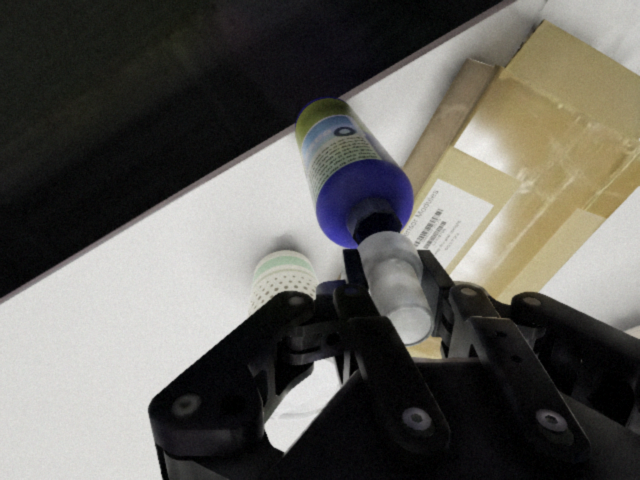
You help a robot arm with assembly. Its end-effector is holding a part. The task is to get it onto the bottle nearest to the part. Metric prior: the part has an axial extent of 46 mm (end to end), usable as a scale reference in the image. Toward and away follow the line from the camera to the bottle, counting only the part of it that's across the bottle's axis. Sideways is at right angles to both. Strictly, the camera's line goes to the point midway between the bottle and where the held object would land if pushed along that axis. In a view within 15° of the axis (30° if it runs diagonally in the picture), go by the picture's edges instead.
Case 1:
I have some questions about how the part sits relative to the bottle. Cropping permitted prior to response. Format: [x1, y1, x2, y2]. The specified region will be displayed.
[280, 150, 500, 370]
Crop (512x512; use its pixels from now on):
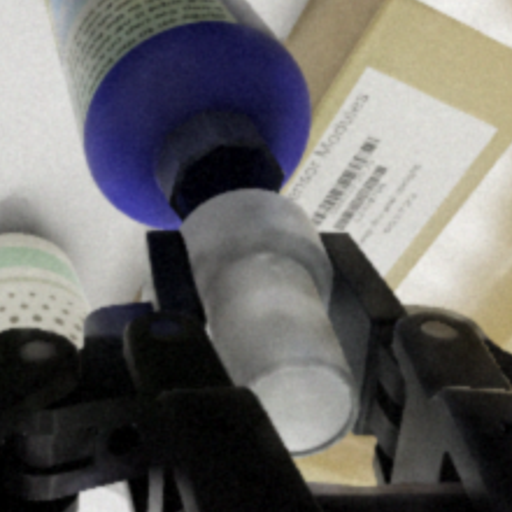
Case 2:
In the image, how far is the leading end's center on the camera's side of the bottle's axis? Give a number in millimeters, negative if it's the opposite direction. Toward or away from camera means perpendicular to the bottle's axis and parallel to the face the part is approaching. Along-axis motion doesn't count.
-10
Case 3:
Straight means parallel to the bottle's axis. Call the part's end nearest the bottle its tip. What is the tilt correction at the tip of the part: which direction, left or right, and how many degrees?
Left, 4°
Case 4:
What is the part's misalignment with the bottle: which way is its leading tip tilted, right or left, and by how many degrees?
Right, 4 degrees
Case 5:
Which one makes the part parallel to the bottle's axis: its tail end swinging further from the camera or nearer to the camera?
Further
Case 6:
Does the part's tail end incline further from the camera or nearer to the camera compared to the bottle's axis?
Nearer
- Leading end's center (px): (244, 254)
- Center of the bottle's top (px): (227, 189)
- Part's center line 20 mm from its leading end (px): (264, 313)
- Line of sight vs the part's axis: 32 deg
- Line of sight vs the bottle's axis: 37 deg
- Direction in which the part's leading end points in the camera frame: [-0.02, -0.46, 0.89]
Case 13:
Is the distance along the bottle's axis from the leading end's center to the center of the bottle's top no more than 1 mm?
No
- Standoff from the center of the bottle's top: 9 mm
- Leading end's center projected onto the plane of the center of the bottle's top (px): (231, 229)
